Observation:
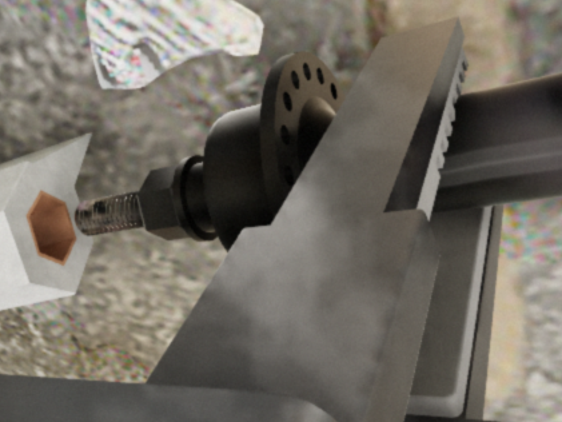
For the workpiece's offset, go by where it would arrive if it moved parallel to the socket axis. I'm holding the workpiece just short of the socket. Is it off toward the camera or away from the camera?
It's off away from the camera.
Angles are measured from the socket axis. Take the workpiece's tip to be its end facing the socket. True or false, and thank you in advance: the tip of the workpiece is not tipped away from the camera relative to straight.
False
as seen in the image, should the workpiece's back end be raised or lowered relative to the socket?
it should be raised.
